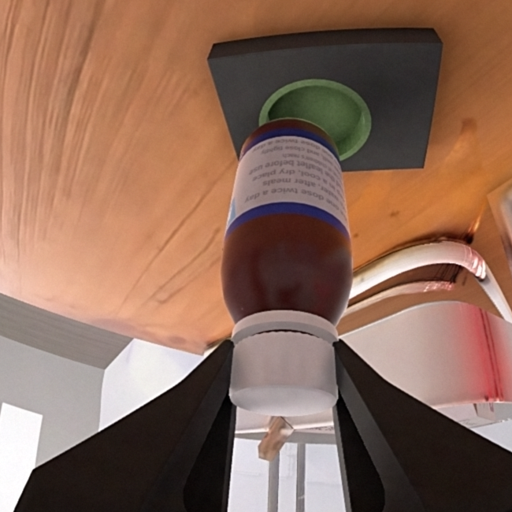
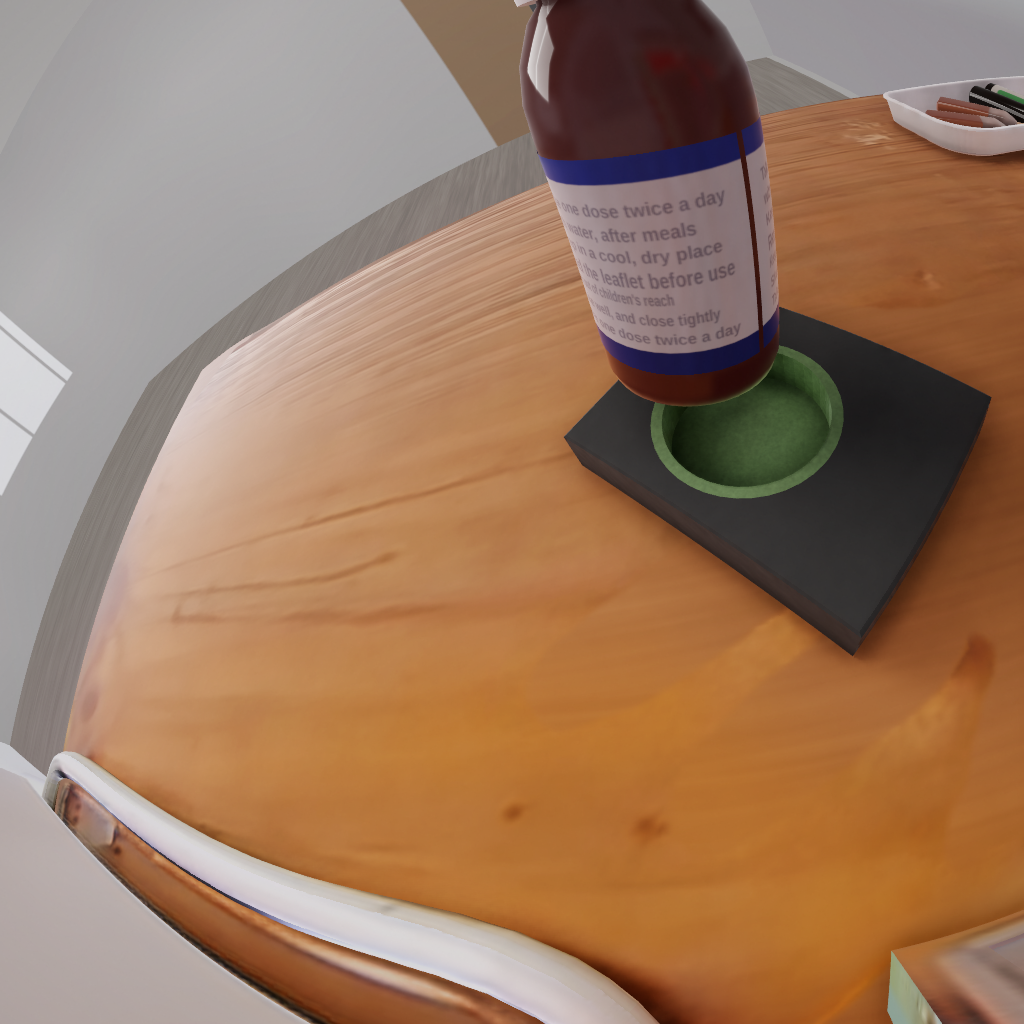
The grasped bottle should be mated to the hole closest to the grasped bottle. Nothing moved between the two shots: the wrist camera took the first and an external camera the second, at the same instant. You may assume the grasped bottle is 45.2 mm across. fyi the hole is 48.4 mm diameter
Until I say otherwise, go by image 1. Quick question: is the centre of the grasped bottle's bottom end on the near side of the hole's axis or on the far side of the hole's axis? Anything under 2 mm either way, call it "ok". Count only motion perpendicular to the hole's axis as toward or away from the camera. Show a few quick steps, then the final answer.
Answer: Image 1: leading end at (289, 156), hole at (315, 126)
Image 2: leading end at (693, 353), hole at (745, 411)
Let g be the gap along the axis, d the offset away from image 1's camera, and s the offset to the right in image 1
s ≈ -11.9 mm
In image 1 it looks 13.5 mm out along the axis: 0.63 g + 0.77 d + 0.04 s = 13.5
In image 2 it looks 17.2 mm out along the axis: 0.65 g - 0.5 d - 0.58 s = 17.2
Solving: g = 18.3 mm, d = 3.2 mm
=> Far side
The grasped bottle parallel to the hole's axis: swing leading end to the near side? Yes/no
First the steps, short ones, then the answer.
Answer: If it were straight, the grasped bottle would be seen about 44° from end-on
It's seen about 36° from end-on
Its rear end leans 44 - 36 = 8° to the near side, so its leading end points to the far side
=> Yes
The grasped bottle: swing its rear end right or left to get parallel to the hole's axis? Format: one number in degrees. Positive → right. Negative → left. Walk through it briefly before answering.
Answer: Leading end at (289, 156)
50 mm back along its center line: (287, 236)
If it were straight, that would be at (286, 248)
The difference has a component of 1.8 px right
At about 2.68 px/mm, that's 1.8 / 2.68 = 0.7 mm
Its rear end leans asin(0.7 / 50) = 1° that way, so its leading end points left
=> -1
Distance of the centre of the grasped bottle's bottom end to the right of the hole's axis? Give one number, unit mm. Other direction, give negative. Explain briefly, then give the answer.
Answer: Leading end at (289, 156), hole at (315, 126)
Gap along the axis ≈ 18.3 mm
Pushed straight in, it lands at (290, 130)
Its miss has a component of 24.2 px left
Scale that way ≈ 2.03 px/mm
Offset = 24.2 / 2.03 = 11.9 mm
=> -11.9
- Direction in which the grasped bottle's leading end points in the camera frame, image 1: [0.01, -0.72, 0.69]
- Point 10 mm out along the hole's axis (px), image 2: (740, 387)
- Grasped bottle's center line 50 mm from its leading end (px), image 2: (658, 171)
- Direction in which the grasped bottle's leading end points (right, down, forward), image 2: [0.34, 0.57, 0.74]
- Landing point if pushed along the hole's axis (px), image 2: (707, 399)
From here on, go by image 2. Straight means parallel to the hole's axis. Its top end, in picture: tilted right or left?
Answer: right
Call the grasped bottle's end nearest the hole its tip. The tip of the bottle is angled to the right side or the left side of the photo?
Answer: It is angled to the left side.
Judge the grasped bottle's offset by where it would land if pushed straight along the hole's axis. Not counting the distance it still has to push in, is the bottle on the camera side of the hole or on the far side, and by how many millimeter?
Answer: On the far side, 7.5 mm.
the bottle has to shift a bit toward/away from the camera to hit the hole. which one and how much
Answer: toward, 7.5 mm
